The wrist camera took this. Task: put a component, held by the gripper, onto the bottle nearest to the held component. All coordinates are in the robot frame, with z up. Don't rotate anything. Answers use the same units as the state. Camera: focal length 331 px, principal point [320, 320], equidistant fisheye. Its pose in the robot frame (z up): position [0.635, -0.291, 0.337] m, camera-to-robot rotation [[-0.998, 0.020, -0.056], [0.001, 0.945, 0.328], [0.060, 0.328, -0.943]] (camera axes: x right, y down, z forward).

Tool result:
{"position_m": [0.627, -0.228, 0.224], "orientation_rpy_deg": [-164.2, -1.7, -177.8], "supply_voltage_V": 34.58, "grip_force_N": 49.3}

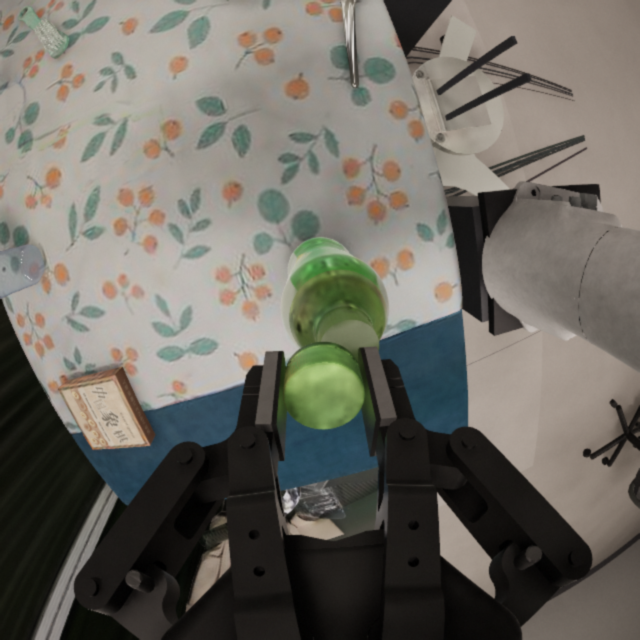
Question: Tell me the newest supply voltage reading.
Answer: 34.58 V

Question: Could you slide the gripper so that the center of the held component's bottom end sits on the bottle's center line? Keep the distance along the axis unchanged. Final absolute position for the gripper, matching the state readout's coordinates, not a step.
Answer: [0.615, -0.236, 0.224]
